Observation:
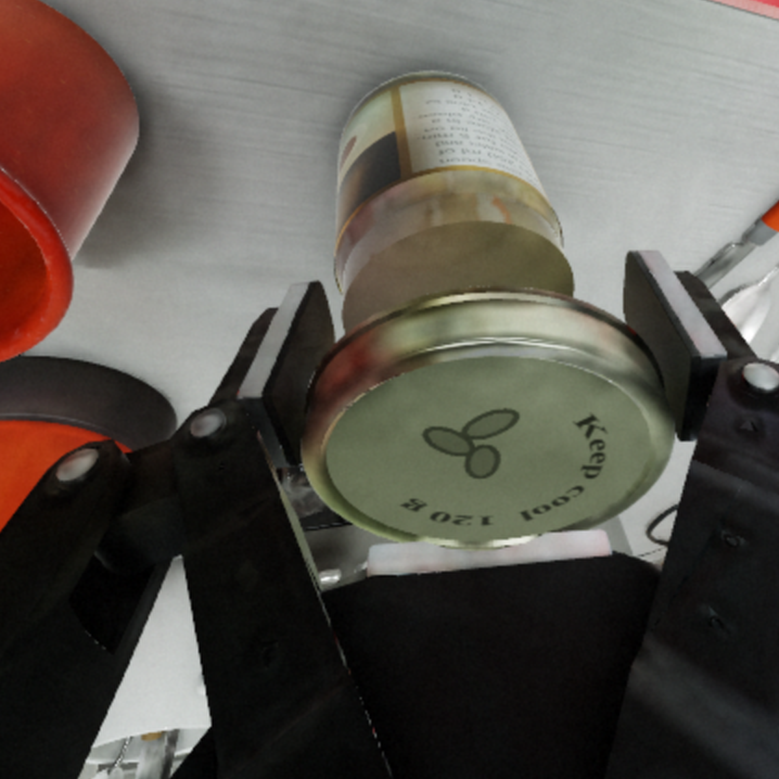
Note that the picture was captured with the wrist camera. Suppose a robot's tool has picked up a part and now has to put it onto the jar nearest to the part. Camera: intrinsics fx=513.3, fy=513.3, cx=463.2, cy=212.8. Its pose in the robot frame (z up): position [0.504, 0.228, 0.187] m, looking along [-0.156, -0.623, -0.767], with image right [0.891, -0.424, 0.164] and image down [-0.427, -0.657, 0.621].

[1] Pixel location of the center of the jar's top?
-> (461, 311)
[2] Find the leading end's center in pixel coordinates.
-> (485, 416)
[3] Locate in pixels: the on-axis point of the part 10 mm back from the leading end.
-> (488, 461)
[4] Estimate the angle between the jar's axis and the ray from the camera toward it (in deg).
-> 50
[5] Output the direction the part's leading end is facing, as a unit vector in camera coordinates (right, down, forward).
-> [-0.03, -0.55, 0.83]
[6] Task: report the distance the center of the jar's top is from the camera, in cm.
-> 15.1 cm
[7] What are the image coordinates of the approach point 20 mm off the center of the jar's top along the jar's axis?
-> (473, 370)
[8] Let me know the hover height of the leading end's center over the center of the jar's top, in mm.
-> 39
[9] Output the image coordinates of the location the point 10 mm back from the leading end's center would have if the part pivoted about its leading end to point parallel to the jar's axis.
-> (495, 462)
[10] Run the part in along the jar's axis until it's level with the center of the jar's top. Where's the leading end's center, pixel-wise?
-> (457, 283)
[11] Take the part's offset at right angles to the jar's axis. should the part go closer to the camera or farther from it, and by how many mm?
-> farther from the camera, 12 mm
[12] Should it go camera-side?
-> No.
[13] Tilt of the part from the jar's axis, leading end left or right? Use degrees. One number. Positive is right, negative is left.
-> 7
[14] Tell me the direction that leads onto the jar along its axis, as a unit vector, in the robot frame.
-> [0.00, 0.00, -1.00]
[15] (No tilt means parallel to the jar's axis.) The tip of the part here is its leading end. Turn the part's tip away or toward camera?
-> toward
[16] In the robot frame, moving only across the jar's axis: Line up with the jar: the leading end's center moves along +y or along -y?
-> -y
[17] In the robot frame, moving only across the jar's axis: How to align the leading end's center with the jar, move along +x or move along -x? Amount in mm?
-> 4 mm -x
